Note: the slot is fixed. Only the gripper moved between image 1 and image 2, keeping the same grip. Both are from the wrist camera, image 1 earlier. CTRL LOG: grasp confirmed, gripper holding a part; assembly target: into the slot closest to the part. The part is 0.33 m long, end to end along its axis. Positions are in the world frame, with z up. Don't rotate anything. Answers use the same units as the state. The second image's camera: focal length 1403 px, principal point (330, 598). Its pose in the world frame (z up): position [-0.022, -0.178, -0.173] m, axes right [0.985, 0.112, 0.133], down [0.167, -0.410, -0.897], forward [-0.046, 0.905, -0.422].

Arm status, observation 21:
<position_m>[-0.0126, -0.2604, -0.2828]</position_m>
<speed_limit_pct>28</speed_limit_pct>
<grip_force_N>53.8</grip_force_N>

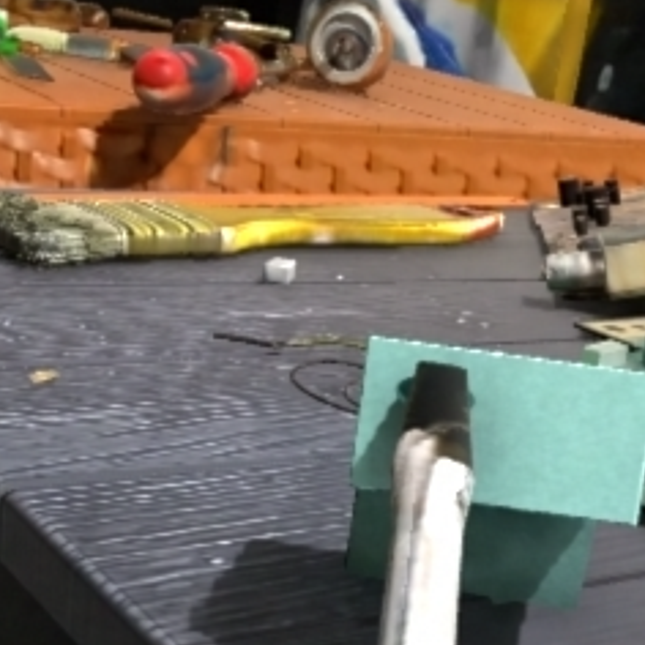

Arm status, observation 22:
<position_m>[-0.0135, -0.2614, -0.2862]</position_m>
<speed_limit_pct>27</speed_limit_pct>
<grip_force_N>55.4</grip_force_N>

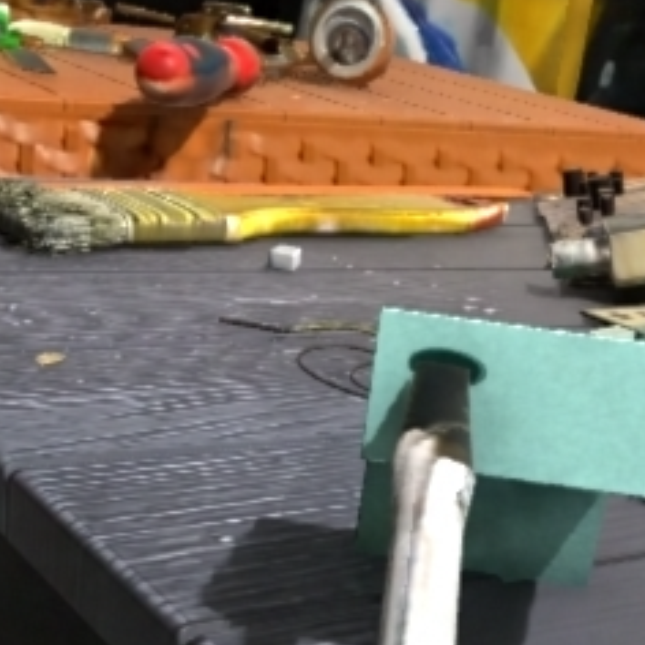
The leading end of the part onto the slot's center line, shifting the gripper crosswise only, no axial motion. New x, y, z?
[-0.0129, -0.2614, -0.2863]

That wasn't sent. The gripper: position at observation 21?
[-0.0126, -0.2604, -0.2828]

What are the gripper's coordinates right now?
[-0.0135, -0.2614, -0.2862]
